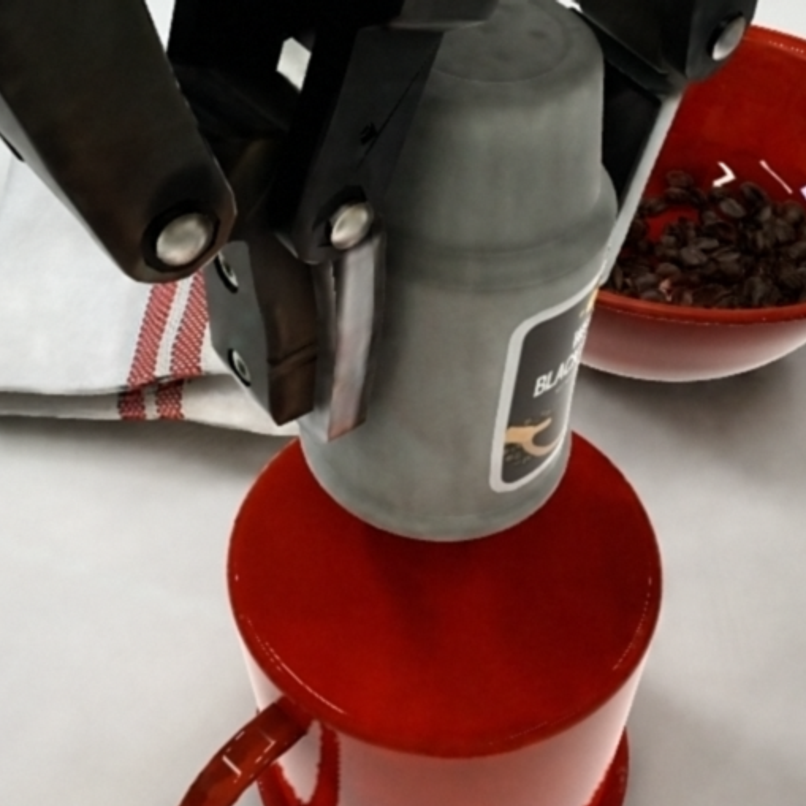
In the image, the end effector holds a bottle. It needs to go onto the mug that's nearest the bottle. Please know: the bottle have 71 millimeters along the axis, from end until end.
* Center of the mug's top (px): x=445, y=542
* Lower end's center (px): x=433, y=433
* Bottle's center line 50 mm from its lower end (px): x=461, y=187
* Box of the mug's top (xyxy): [235, 390, 661, 740]
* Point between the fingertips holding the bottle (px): x=427, y=332
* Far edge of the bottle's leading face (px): x=440, y=336
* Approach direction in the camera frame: [0.01, 0.61, 0.79]
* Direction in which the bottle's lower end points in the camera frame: [-0.03, 0.57, 0.82]
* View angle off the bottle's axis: 39 degrees
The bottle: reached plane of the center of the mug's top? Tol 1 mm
No
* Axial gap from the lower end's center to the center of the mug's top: 20.0 mm
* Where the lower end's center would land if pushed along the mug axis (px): x=430, y=505
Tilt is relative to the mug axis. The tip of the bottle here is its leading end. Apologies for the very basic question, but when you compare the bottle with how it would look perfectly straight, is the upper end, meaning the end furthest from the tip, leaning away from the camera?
No
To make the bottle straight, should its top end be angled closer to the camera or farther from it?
It should be angled farther from the camera.
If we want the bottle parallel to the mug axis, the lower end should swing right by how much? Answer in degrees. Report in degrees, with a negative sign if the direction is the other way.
+3
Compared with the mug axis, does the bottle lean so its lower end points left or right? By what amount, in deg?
Left, 3 degrees
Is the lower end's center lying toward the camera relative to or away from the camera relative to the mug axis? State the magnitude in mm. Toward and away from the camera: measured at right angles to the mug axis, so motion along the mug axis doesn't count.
Away, 8.3 mm
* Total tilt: 4 degrees
